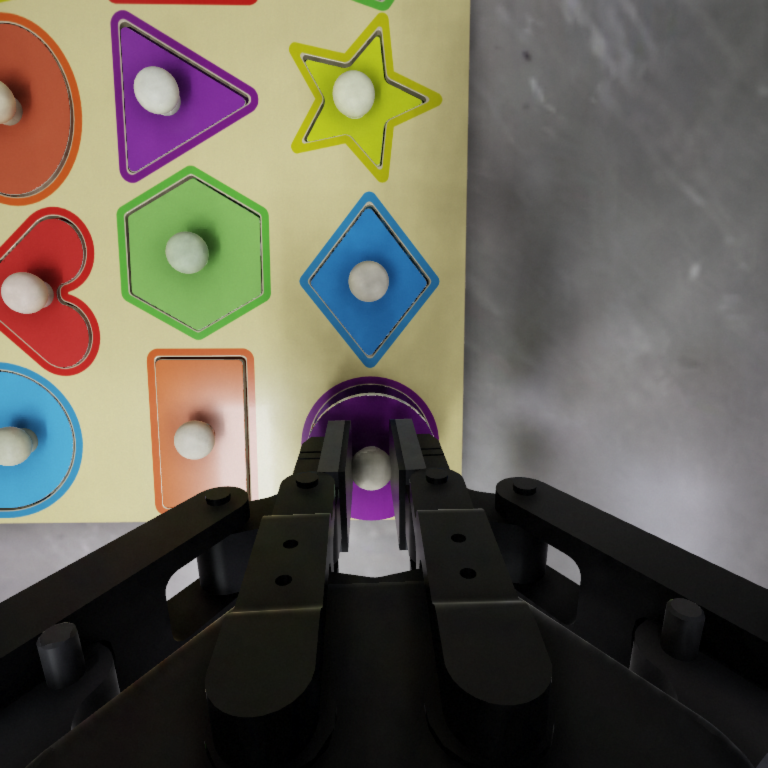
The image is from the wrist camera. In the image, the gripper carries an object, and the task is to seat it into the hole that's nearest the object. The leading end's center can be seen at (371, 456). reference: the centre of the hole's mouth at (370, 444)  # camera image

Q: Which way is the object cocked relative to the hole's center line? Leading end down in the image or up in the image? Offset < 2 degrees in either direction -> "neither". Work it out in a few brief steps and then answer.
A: Leading end at (371, 456)
10 mm back along its center line: (371, 467)
If it were straight, that would be at (371, 464)
The difference has a component of 2.9 px down in the image
At about 3.19 px/mm, that's 2.9 / 3.19 = 0.9 mm
Its rear end leans asin(0.9 / 10) = 5° that way, so its leading end points up in the image
Answer: Up
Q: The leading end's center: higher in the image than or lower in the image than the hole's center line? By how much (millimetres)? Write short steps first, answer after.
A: Leading end at (371, 456), hole at (370, 444)
Gap along the axis ≈ 16.5 mm
Pushed straight in, it lands at (371, 443)
Its miss has a component of 1.0 px up in the image
Scale that way ≈ 2.75 px/mm
Offset = 1.0 / 2.75 = 0.4 mm
Answer: 0.4 mm higher
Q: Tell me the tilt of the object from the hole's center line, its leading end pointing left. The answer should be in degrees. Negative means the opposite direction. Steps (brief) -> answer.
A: Leading end at (371, 456)
10 mm back along its center line: (371, 467)
If it were straight, that would be at (371, 464)
The difference has a component of 0.1 px right
At about 3.28 px/mm, that's 0.1 / 3.28 = 0.0 mm
Its rear end leans asin(0.0 / 10) = 0° that way
Answer: 0
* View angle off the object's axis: 20 degrees
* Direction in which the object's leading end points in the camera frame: [-0.02, -0.22, 0.98]
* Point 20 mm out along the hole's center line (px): (370, 460)
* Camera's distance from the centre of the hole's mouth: 18.5 cm
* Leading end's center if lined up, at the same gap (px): (370, 457)
